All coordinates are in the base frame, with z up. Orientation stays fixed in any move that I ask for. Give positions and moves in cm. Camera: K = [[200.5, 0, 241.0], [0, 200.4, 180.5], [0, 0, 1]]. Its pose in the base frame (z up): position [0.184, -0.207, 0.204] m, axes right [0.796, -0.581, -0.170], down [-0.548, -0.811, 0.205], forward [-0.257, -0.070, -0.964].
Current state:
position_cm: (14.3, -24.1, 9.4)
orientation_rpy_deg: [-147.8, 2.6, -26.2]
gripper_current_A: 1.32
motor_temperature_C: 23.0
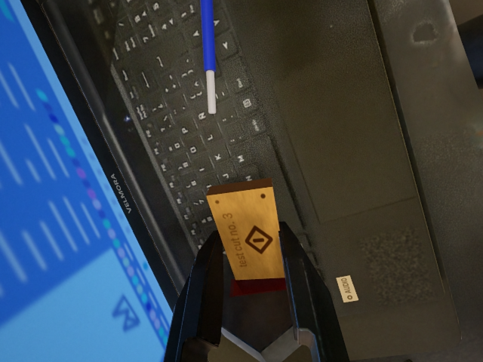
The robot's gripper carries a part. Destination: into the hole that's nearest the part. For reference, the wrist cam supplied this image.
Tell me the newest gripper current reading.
1.32 A
